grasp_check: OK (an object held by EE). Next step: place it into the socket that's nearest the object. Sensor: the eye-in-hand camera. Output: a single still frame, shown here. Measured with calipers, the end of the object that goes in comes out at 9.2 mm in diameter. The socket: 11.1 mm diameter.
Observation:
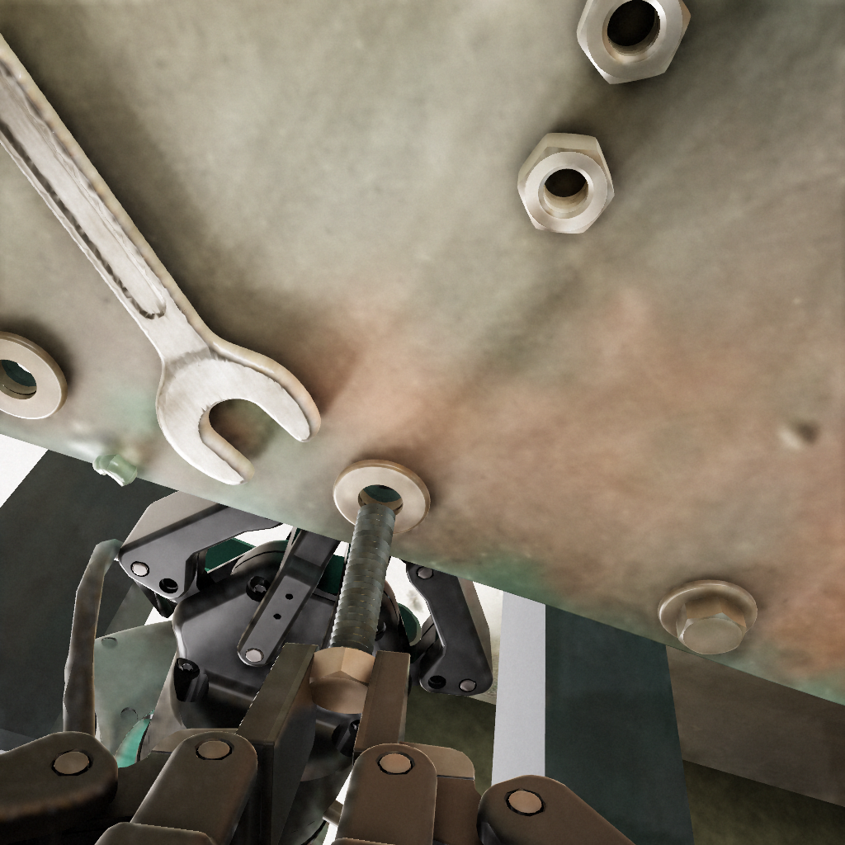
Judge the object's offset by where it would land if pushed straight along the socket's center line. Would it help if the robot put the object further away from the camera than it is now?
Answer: Yes
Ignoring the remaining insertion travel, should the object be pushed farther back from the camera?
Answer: Yes.
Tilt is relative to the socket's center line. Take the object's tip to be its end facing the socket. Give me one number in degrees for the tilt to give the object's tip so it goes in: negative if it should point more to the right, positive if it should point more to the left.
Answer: -3°
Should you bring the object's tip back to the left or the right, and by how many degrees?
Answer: The right, 3°
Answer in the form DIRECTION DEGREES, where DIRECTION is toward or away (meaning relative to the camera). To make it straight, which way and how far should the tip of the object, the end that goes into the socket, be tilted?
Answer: away 5
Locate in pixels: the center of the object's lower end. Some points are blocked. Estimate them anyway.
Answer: (377,513)
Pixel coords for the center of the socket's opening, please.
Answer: (380,501)
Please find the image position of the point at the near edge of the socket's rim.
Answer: (384,484)
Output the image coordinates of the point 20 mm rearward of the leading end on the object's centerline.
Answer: (363,583)
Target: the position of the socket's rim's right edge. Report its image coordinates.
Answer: (403,506)
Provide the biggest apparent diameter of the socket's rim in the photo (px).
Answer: 46
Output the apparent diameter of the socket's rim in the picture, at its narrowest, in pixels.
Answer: 33
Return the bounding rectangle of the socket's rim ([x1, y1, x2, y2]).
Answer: [358, 483, 403, 518]
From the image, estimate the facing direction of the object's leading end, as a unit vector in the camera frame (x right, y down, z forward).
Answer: [0.10, -0.67, 0.73]
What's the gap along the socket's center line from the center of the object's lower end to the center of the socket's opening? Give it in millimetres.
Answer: 5.1 mm
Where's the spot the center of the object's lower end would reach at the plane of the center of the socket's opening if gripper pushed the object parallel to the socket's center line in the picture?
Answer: (380,499)
